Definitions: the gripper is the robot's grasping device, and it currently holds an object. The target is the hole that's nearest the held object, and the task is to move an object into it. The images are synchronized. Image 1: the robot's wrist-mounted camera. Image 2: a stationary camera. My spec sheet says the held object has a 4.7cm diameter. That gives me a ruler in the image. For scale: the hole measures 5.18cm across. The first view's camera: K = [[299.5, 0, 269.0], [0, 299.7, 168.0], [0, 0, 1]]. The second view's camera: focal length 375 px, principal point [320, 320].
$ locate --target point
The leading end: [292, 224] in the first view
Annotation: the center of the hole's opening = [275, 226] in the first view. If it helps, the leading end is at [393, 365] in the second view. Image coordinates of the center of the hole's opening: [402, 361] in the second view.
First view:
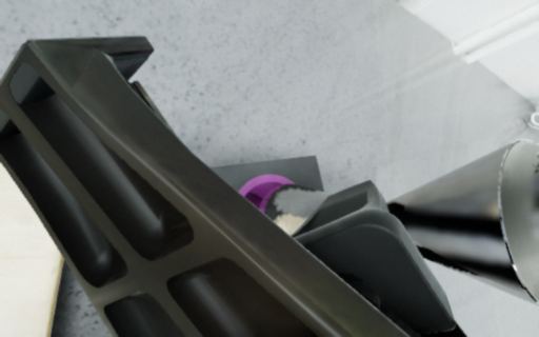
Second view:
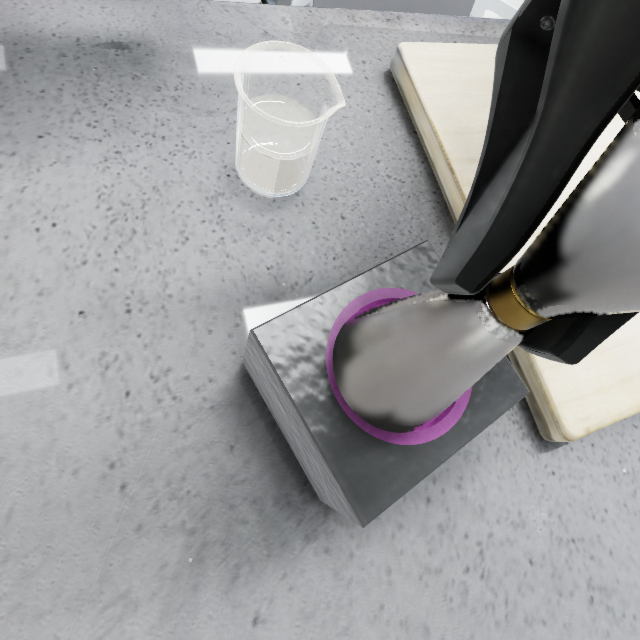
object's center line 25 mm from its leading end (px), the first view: [319, 224]
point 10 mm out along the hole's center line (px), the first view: [286, 225]
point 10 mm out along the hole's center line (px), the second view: [414, 356]
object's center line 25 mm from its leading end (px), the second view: [431, 345]
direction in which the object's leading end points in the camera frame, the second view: [-0.29, 0.35, 0.89]
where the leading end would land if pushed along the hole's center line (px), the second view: [386, 368]
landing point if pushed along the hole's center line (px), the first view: [285, 225]
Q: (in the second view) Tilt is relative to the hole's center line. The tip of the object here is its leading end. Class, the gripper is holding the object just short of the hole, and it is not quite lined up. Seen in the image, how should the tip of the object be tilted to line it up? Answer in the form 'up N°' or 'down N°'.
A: up 3°
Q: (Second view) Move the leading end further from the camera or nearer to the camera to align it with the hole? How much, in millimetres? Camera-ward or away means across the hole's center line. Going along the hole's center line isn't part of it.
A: 7.2 mm further
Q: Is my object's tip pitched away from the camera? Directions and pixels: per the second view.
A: No.
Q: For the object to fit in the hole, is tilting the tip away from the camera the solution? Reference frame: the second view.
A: Yes
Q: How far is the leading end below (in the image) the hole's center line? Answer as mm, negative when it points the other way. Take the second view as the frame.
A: +0.1
